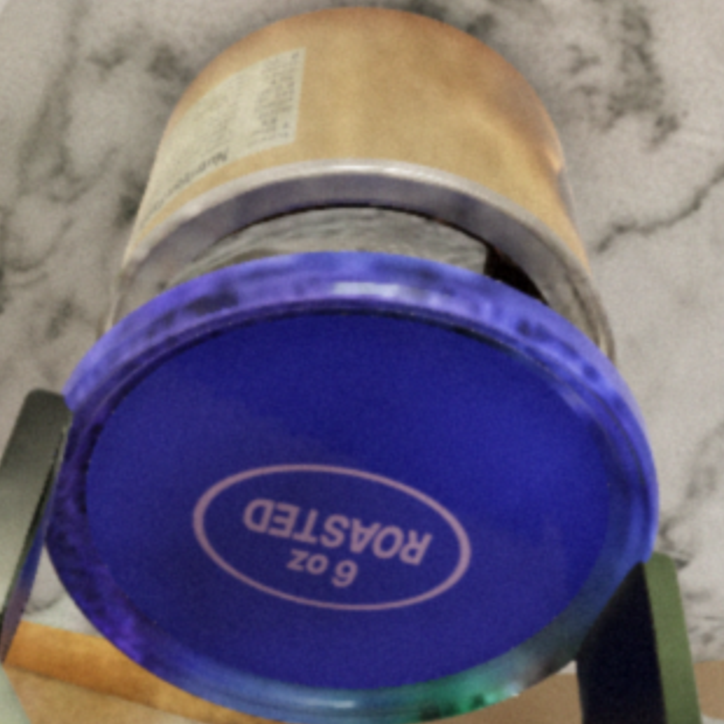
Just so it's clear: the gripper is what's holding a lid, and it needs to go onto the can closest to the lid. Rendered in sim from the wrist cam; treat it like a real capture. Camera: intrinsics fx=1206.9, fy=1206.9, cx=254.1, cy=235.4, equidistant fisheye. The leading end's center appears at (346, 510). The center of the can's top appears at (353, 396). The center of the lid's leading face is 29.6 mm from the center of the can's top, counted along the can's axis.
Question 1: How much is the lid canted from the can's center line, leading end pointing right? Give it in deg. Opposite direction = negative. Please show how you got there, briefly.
Leading end at (346, 510)
10 mm back along its center line: (343, 561)
If it were straight, that would be at (344, 564)
The difference has a component of 0.3 px left
At about 7.43 px/mm, that's 0.3 / 7.43 = 0.0 mm
Its back end leans asin(0.0 / 10) = 0° that way
Answer: 0
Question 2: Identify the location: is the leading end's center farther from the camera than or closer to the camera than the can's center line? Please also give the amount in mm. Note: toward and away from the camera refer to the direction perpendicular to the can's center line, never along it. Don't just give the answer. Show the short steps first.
Leading end at (346, 510), can at (353, 396)
Gap along the axis ≈ 29.6 mm
Pushed straight on, it lands at (352, 375)
Its miss has a component of 20.5 px closer to the camera
Scale that way ≈ 4.72 px/mm
Offset = 20.5 / 4.72 = 4.3 mm
Answer: 4.3 mm closer
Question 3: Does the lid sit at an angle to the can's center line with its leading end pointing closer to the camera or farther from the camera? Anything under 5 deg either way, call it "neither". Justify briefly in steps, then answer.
Leading end at (346, 510)
10 mm back along its center line: (343, 561)
If it were straight, that would be at (344, 564)
The difference has a component of 2.1 px closer to the camera
At about 4.82 px/mm, that's 2.1 / 4.82 = 0.4 mm
Its back end leans asin(0.4 / 10) = 2° that way, so its leading end points farther from the camera
Answer: neither
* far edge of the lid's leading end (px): (337, 696)
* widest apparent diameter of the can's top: 522 px
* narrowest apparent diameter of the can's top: 398 px
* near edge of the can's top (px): (361, 165)
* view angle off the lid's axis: 44 deg
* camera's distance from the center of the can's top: 19.6 cm
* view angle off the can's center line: 41 deg
